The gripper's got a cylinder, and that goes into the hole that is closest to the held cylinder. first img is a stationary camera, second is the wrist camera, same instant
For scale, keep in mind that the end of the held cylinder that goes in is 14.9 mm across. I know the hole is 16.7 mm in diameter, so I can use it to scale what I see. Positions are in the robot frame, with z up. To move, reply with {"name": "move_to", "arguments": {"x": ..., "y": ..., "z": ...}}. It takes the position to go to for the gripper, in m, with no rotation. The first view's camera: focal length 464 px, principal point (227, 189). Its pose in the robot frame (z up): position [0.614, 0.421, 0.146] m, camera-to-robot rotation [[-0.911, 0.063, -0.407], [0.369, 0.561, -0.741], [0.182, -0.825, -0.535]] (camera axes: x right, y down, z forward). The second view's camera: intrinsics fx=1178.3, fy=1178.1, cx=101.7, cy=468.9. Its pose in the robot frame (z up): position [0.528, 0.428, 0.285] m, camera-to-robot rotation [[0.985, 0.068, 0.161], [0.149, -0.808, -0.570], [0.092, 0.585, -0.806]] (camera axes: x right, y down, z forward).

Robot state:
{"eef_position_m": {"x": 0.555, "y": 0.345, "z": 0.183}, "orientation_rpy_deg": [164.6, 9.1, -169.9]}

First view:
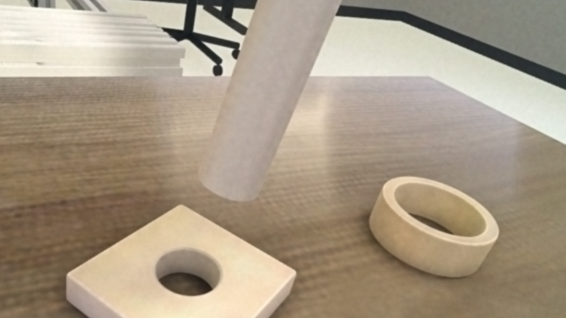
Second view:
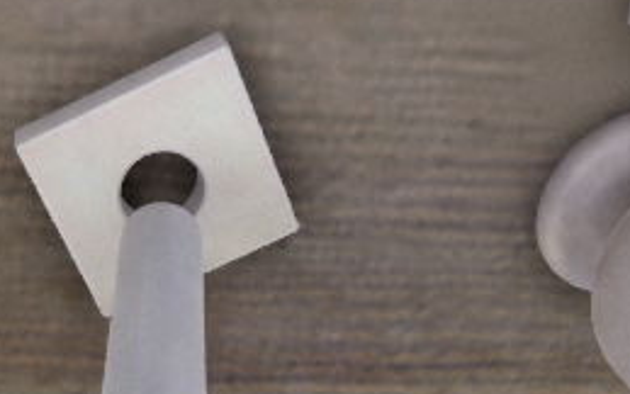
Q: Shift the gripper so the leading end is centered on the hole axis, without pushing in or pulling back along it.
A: {"name": "move_to", "arguments": {"x": 0.560, "y": 0.342, "z": 0.183}}

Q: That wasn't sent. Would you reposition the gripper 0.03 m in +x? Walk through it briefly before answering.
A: Now at {"x": 0.555, "y": 0.345, "z": 0.183}
Move by {"x": 0.030, "y": 0.000, "z": 0.000}
x: 0.555 + 0.030 = 0.585
y: 0.345 + 0.000 = 0.345
z: 0.183 + 0.000 = 0.183
So: {"name": "move_to", "arguments": {"x": 0.585, "y": 0.345, "z": 0.183}}
